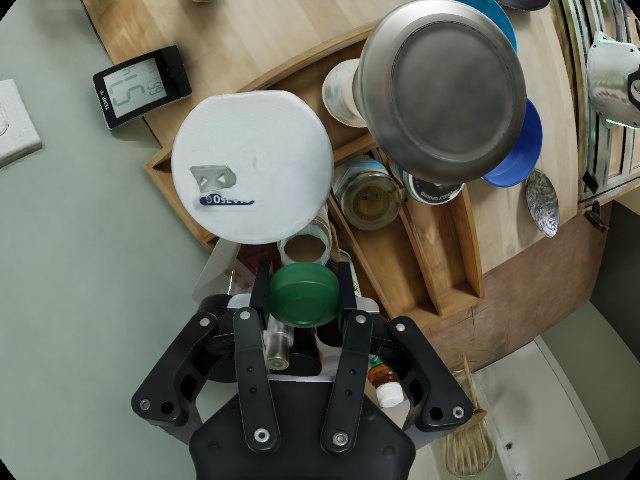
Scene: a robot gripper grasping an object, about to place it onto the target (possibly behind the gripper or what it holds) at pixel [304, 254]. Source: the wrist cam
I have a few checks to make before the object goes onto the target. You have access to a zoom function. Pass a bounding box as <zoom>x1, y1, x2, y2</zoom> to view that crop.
<zoom>250, 220, 370, 340</zoom>
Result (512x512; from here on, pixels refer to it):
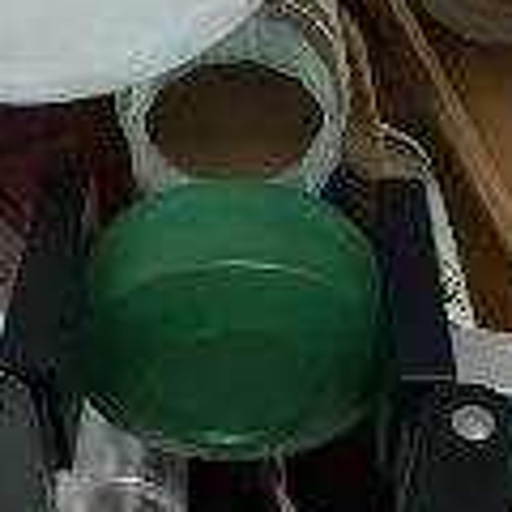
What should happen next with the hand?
Swing the object's rear end 7° toward the viewer, pivoting on its leading end. Then slide it straight on.
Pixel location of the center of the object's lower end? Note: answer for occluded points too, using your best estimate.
[232, 285]
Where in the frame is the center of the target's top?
[234, 146]
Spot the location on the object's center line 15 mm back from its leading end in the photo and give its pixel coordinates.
[233, 372]
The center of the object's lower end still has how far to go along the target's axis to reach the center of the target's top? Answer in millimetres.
35.0 mm
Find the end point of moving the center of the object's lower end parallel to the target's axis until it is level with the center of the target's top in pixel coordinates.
[230, 145]
